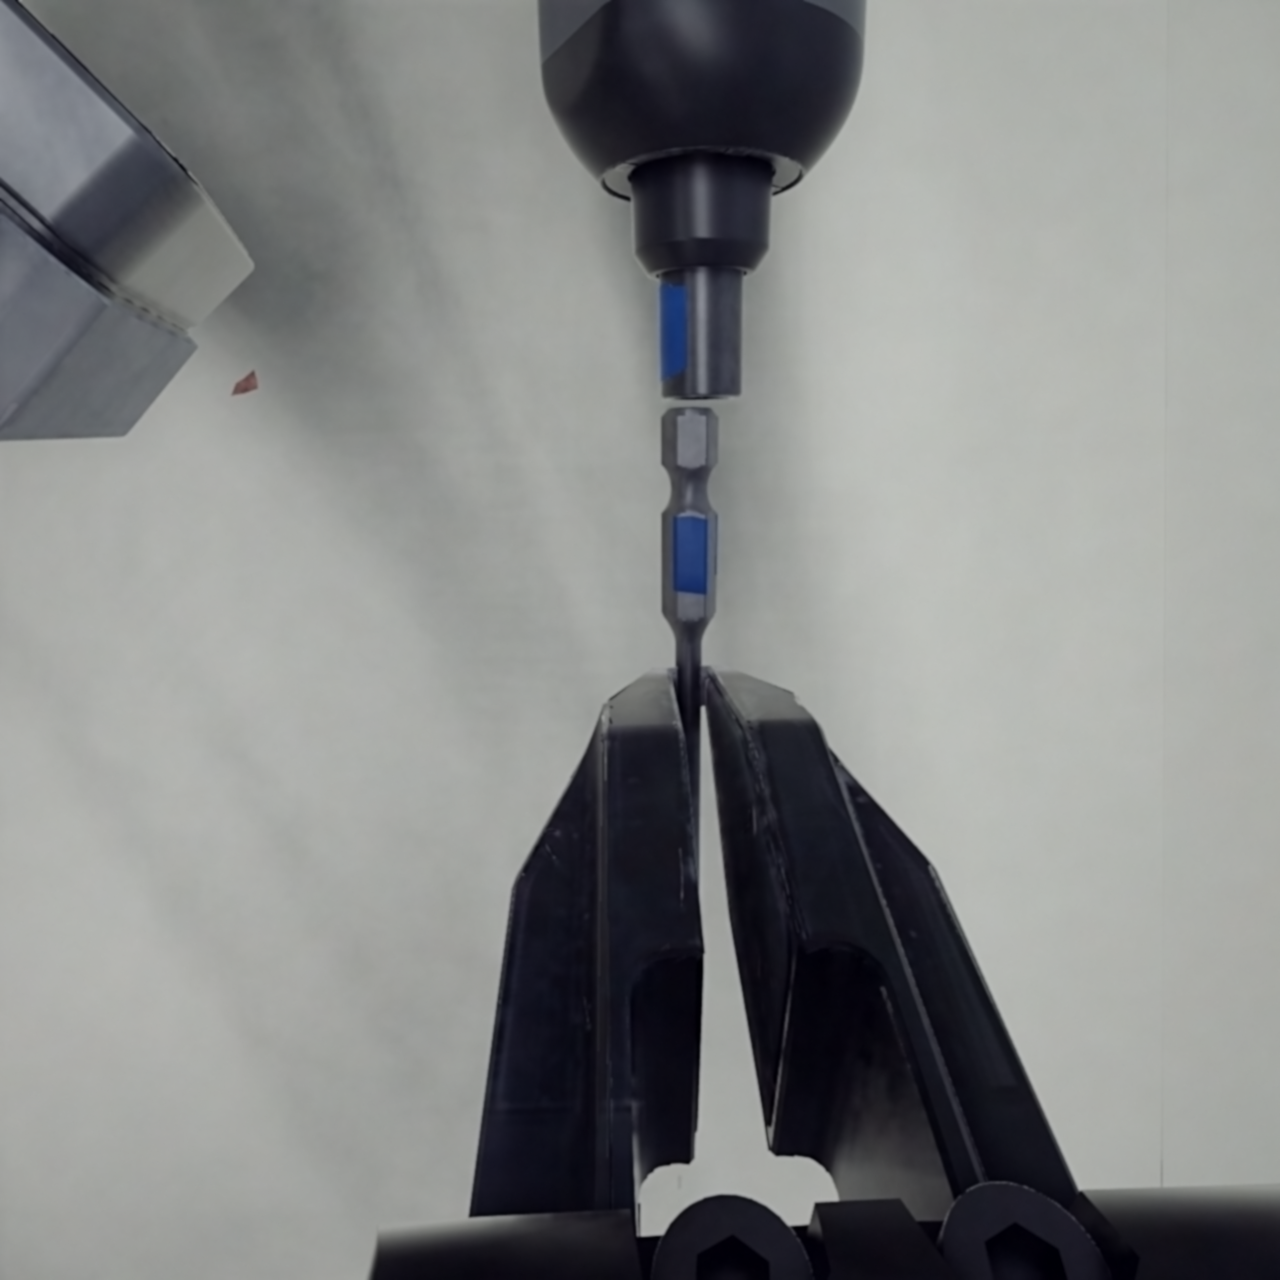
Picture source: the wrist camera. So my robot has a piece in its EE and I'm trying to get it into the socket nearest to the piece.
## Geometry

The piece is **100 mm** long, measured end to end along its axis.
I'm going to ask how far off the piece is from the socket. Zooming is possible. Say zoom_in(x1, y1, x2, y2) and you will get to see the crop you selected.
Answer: zoom_in(530, 320, 800, 590)
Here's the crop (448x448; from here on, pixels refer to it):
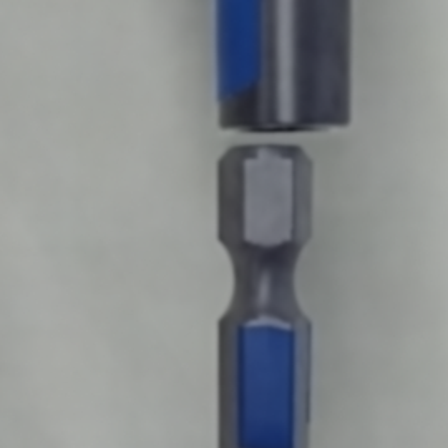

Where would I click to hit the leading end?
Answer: (264, 145)

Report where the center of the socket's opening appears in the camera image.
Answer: (284, 130)

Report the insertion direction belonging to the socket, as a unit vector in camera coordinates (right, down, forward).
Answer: [-0.02, -0.97, -0.26]

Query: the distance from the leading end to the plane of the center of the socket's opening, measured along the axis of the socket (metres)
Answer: 0.0011

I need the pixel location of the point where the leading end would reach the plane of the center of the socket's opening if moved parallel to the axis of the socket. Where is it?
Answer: (264, 129)

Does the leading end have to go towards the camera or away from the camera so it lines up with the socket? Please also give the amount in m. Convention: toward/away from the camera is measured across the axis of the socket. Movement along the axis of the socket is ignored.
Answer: Can't tell exactly from this view: probably between 0.0110 m towards and 0.0080 m away. A closer look or another angle would help.
